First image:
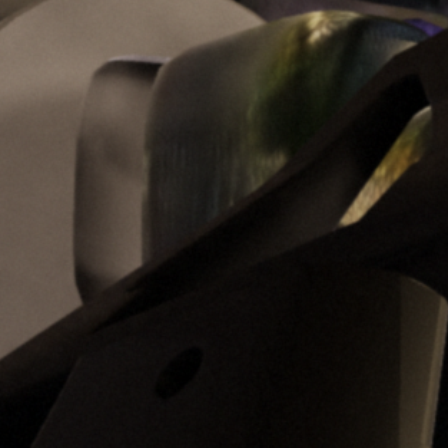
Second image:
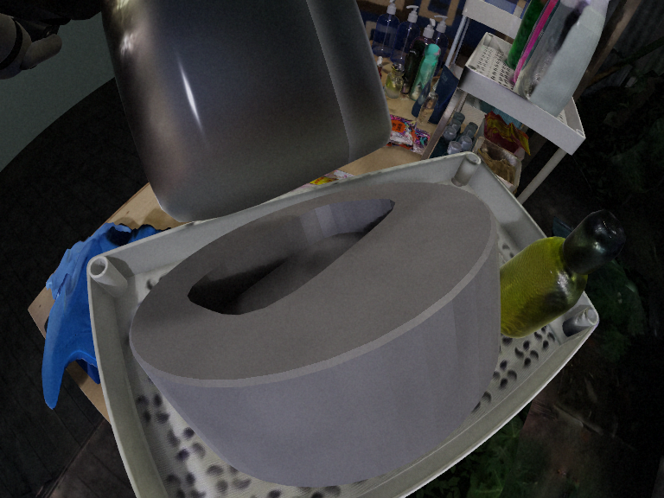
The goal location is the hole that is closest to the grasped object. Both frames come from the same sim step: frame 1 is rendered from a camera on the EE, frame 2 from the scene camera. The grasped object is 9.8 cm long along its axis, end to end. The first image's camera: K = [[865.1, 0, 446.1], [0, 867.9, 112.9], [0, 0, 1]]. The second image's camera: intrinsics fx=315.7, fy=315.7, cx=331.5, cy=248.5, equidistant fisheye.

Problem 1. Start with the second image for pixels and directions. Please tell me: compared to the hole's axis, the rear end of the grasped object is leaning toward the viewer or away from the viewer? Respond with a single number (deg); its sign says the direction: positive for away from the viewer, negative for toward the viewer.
0
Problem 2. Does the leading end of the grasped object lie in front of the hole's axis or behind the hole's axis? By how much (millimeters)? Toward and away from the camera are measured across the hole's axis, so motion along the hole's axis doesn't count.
In front, 4.5 mm
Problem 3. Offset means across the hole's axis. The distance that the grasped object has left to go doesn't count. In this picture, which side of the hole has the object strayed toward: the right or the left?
It has strayed toward the right.
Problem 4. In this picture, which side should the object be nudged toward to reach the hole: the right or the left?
It should be nudged toward the left.
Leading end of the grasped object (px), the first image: [218, 189]
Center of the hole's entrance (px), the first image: [162, 190]
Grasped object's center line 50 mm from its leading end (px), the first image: [336, 192]
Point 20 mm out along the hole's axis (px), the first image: [195, 191]
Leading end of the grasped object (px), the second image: [292, 175]
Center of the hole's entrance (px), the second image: [297, 242]
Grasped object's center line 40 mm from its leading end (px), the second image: [245, 27]
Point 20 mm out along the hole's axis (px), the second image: [273, 173]
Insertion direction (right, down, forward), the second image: [0.29, 0.88, 0.37]
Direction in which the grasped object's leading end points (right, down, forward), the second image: [0.28, 0.89, 0.37]
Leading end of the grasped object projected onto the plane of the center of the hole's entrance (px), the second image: [314, 241]
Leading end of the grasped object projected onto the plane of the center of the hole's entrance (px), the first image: [187, 188]
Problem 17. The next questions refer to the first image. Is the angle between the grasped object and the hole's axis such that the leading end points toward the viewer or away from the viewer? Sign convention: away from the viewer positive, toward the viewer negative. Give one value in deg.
-1
